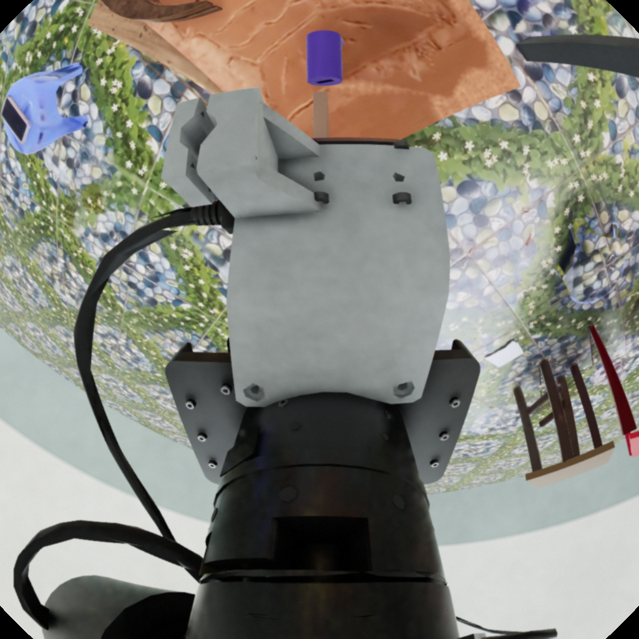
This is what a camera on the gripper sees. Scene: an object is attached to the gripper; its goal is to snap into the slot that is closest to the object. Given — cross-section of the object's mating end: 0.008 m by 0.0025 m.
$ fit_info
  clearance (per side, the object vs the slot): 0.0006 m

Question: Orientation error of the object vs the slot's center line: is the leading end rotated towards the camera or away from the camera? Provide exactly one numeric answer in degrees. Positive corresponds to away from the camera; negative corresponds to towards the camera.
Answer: 1

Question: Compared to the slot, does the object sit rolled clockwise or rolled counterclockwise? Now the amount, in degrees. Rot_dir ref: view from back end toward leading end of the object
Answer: Can't tell exactly from this view: somewhere between 18° clockwise and 12° counterclockwise. I'd look again from closer, or from another side.
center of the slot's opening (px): [324, 81]
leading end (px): [320, 91]
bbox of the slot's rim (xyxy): [315, 79, 334, 83]
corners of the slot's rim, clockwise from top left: [315, 82], [330, 79], [334, 81], [319, 83]
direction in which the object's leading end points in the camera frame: [-0.02, -0.88, -0.48]

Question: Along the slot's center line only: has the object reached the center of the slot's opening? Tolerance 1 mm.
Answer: no
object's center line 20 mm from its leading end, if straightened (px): [321, 128]
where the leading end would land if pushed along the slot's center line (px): [320, 79]
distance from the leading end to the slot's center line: 4.5 mm
